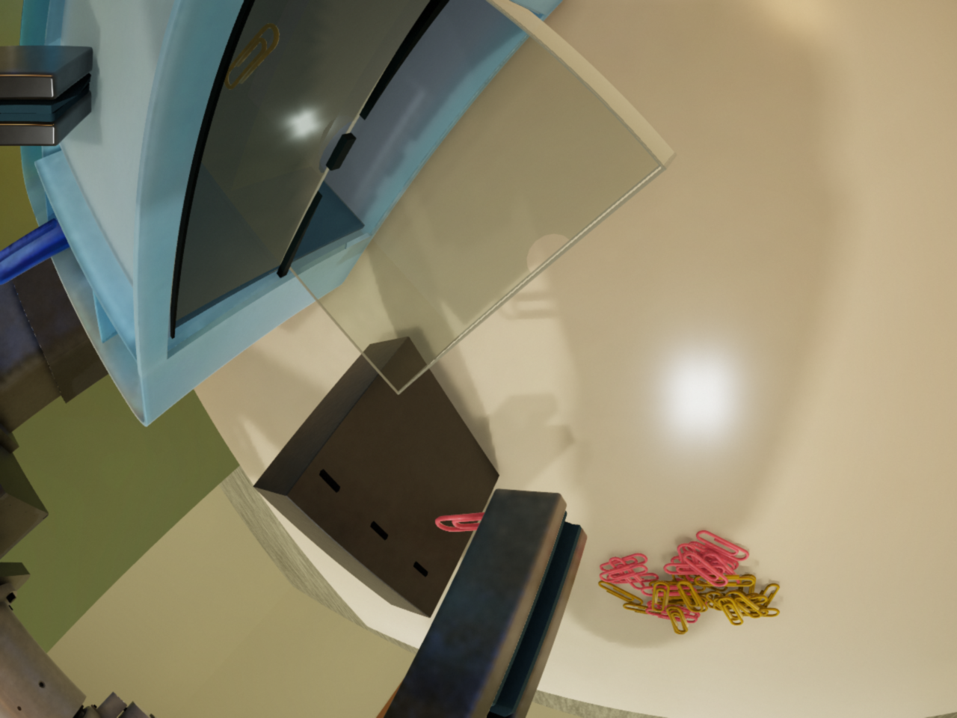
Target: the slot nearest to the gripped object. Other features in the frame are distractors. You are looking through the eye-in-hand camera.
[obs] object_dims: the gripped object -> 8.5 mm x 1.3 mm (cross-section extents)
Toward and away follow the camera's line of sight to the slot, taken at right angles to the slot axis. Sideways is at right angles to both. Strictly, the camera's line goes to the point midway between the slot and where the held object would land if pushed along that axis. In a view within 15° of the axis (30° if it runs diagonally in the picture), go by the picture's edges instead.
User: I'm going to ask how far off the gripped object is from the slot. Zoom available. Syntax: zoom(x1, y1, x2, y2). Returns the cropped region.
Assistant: zoom(350, 460, 520, 630)
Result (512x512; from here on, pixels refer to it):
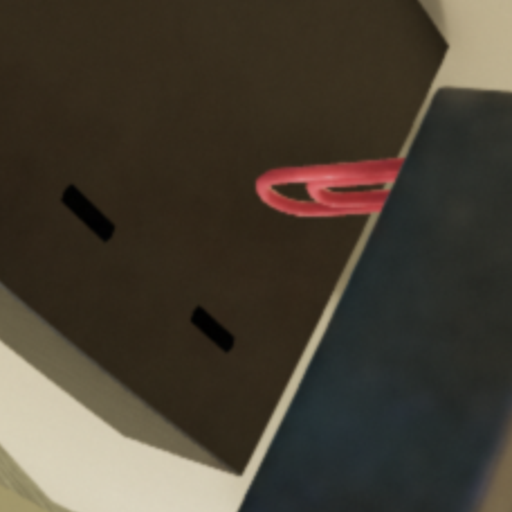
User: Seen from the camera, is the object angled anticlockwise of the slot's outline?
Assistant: Yes
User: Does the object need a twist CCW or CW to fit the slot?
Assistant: It needs a 4° twist CW.
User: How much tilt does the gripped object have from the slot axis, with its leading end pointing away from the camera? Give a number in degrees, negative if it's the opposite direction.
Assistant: -5
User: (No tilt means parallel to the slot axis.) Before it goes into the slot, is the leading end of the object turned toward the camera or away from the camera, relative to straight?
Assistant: toward
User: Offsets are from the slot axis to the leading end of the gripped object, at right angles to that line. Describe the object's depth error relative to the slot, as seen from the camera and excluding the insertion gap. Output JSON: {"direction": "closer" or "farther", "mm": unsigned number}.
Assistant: {"direction": "farther", "mm": 0.7}
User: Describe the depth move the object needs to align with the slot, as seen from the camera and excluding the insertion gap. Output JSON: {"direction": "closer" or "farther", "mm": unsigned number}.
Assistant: {"direction": "closer", "mm": 0.7}
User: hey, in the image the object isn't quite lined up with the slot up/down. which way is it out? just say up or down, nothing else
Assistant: up
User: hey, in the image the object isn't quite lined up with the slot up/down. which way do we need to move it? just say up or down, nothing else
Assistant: down
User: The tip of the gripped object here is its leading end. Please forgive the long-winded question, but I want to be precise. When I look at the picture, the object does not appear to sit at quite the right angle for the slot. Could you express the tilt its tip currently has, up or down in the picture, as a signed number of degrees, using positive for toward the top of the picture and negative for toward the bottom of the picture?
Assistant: -11°
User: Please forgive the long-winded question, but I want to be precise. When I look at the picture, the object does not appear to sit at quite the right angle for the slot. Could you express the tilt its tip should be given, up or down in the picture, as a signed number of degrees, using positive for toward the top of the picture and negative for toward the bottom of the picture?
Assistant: +11°
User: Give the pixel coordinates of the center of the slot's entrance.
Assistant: (88, 213)
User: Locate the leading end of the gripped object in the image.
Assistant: (261, 195)
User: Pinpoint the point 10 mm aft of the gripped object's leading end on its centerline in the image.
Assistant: (345, 189)
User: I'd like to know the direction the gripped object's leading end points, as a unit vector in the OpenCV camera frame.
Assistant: [-0.87, 0.24, 0.42]
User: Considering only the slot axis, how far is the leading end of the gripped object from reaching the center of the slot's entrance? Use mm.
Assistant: 24.2 mm
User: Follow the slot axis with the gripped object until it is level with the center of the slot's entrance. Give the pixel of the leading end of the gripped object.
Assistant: (102, 165)
